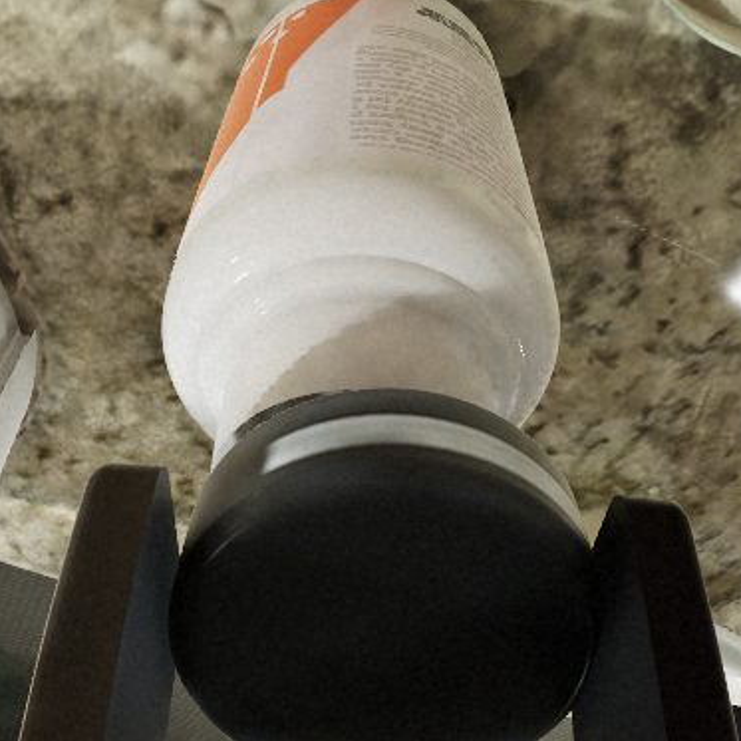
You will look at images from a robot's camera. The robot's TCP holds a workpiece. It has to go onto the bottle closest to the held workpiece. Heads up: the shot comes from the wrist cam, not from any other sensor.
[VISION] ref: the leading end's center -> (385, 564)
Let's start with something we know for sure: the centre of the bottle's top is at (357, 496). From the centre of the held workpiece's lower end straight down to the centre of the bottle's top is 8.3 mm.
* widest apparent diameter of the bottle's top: 294 px
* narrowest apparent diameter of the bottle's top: 186 px
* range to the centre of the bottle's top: 8.9 cm
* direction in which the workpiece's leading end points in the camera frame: [-0.07, -0.59, 0.80]
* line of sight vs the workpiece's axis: 38 degrees
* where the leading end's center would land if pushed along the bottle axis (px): (385, 499)
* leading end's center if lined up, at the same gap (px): (356, 560)

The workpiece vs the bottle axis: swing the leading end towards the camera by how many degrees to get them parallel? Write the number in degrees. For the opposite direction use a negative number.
18

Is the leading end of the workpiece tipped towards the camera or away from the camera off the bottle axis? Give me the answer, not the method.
away

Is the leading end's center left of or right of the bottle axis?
right

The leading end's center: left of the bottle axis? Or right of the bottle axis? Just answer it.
right
